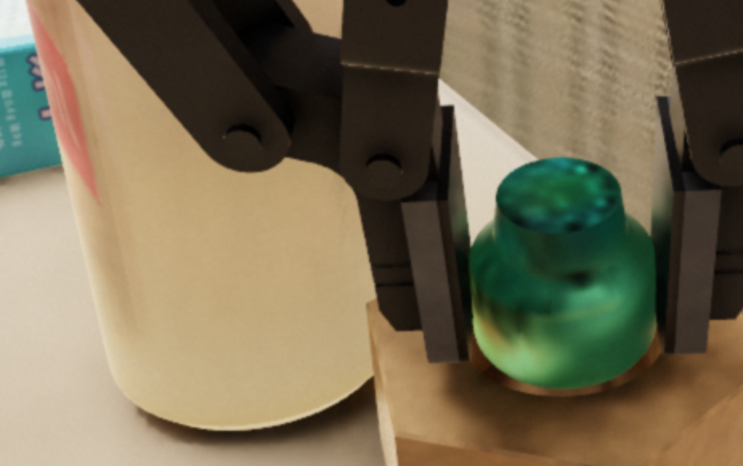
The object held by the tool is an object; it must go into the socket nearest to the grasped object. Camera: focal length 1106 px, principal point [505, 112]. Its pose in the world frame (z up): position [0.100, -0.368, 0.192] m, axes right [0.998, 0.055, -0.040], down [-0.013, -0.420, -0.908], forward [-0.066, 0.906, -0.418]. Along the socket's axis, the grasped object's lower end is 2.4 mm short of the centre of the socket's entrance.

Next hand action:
Swing the object's top 8.1° to the far side, pivoting on its lower end. Shift the object 1.8 mm to the far side. Then slide it straight in.

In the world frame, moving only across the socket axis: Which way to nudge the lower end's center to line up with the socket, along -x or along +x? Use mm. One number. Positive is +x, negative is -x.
-0.7

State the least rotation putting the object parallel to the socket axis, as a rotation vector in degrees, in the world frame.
[-8, 1, 0]

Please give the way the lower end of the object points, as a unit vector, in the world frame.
[0.02, 0.14, -0.99]

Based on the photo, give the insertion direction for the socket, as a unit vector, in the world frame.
[0.00, 0.00, -1.00]

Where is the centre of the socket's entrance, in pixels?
[561, 329]

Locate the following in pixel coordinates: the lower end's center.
[564, 323]

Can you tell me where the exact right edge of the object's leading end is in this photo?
[656, 320]

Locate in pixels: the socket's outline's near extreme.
[562, 396]

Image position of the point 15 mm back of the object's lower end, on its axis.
[561, 257]

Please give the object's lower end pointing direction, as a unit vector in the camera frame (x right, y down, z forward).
[0.07, 0.84, 0.54]

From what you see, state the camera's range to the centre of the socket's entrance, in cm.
19.8 cm

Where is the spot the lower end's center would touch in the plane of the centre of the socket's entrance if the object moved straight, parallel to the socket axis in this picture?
[565, 335]

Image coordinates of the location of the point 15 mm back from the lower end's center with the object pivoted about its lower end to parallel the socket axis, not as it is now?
[563, 249]
